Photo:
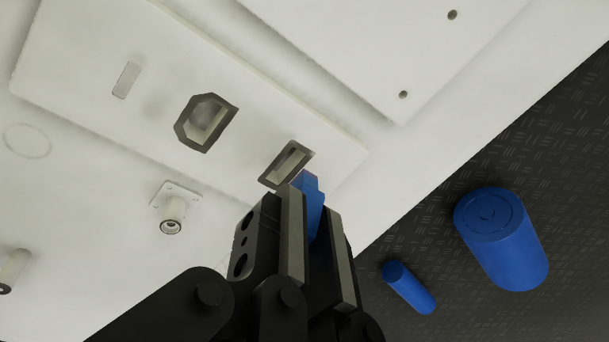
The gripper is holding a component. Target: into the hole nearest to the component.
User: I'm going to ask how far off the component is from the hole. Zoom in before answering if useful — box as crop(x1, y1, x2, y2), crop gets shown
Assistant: crop(250, 120, 350, 220)
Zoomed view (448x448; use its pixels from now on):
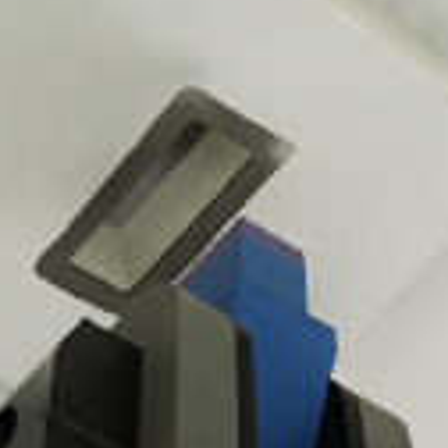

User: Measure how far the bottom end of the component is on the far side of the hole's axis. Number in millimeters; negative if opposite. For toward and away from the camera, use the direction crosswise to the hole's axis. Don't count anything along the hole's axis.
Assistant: -0.4

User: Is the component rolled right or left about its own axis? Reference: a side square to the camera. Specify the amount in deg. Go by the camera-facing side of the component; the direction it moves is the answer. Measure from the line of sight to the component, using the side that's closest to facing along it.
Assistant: right, 36°

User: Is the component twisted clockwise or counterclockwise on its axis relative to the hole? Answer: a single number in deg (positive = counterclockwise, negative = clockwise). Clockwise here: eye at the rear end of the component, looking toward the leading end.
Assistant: 2

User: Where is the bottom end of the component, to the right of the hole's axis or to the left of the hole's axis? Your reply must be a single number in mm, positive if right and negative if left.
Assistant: 2.4

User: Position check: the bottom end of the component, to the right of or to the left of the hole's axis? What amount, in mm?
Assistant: right, 2.4 mm

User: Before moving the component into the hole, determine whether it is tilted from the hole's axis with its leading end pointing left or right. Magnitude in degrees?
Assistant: right, 8°

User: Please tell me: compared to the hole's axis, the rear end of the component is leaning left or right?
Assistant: left
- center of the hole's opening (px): (160,211)
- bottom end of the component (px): (206,302)
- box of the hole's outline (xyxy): [72, 122, 247, 293]
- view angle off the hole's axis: 36°
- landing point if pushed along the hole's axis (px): (185,202)
